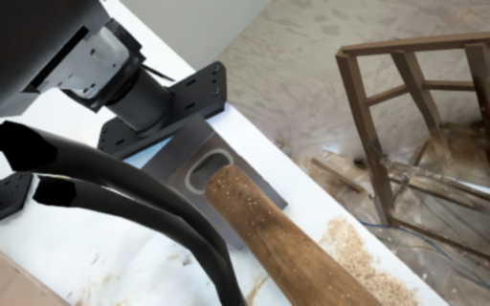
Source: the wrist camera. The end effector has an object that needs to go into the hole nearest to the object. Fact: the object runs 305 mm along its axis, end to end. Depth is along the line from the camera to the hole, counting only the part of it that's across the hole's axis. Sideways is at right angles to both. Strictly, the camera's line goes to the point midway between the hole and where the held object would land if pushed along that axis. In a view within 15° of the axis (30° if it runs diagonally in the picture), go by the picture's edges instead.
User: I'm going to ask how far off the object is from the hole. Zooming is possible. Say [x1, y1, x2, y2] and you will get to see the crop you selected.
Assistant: [80, 30, 330, 280]
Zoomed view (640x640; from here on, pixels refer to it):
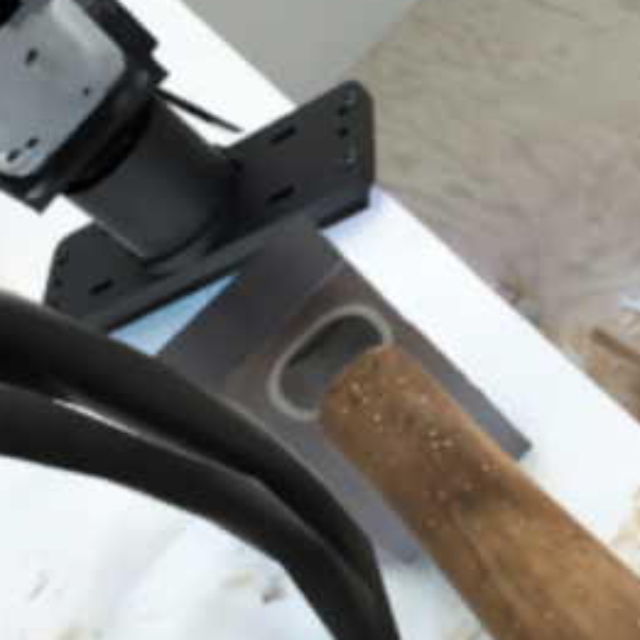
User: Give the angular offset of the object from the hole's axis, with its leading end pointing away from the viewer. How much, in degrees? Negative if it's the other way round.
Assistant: 8
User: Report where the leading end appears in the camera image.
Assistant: (360, 390)
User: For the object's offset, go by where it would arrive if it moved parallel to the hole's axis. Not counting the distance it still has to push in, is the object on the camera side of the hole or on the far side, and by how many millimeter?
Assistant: On the camera side, 1.8 mm.
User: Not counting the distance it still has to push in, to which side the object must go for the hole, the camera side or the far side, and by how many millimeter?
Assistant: To the far side, 1.8 mm.
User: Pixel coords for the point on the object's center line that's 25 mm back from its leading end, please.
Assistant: (401, 434)
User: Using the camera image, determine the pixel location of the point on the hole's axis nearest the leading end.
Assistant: (358, 397)
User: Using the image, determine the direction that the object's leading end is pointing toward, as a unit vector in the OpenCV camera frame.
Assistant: [-0.45, -0.38, 0.81]
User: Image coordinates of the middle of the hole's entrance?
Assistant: (331, 363)
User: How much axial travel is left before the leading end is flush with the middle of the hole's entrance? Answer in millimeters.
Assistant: 17.2 mm
